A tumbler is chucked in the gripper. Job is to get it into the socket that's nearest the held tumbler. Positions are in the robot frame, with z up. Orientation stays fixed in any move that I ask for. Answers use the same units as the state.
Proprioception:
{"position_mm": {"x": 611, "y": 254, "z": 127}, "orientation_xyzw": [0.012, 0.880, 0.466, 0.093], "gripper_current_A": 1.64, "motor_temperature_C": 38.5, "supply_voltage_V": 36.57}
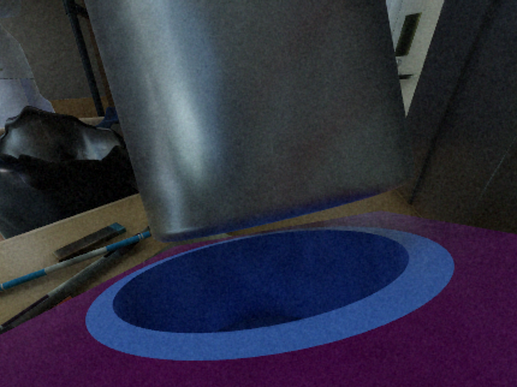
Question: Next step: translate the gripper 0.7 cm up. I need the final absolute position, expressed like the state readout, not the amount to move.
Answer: {"x": 611, "y": 254, "z": 134}
